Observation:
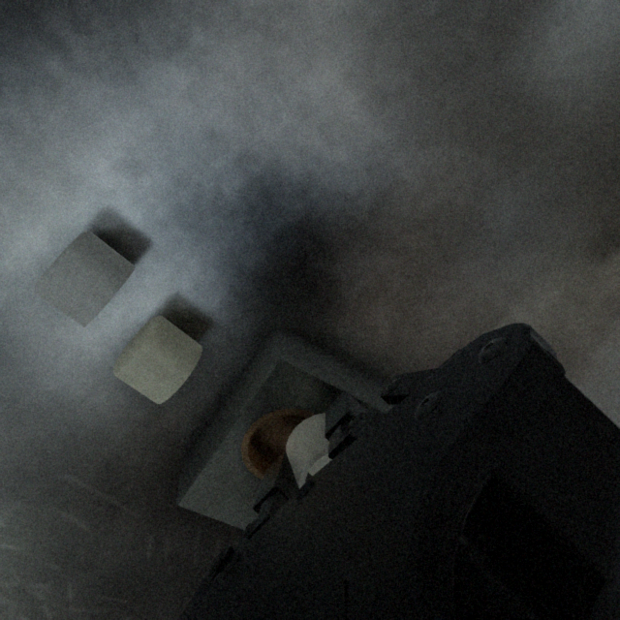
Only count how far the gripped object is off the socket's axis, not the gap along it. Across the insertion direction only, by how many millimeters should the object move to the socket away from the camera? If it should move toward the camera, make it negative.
+2.4 mm
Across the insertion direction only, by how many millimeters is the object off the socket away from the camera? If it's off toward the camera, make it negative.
-2.4 mm
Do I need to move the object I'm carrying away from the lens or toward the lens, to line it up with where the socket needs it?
I need to move it away from the lens.
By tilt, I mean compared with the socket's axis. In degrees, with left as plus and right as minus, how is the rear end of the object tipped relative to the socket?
-8°
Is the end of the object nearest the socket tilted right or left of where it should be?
left
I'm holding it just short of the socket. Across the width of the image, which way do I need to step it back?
To the left.
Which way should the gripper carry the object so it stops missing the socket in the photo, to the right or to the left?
It should carry it to the left.
